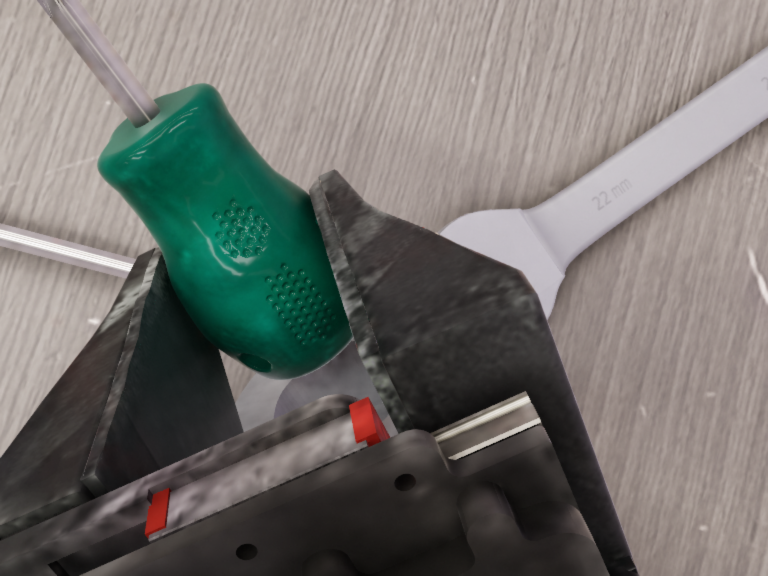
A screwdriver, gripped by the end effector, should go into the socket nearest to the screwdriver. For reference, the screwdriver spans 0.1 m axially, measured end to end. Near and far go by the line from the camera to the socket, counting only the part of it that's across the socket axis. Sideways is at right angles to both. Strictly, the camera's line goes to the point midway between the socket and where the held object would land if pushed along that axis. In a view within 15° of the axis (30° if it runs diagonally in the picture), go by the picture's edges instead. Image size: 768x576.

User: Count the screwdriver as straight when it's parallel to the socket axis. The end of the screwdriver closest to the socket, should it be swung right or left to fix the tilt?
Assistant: It should be swung left.
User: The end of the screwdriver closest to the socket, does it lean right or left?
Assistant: It leans right.
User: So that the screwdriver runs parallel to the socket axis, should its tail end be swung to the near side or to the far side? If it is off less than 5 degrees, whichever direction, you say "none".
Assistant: none
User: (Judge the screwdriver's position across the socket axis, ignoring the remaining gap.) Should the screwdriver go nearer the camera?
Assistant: No
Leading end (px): [316, 340]
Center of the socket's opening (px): [339, 393]
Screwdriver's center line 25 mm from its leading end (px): [252, 256]
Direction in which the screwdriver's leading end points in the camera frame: [0.48, 0.72, 0.50]
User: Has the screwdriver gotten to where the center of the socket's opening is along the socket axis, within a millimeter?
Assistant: No
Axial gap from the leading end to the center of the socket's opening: 17.9 mm
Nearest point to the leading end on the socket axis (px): [302, 340]
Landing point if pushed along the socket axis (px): [352, 395]
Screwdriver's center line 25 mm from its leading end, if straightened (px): [258, 255]
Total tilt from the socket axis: 4 degrees
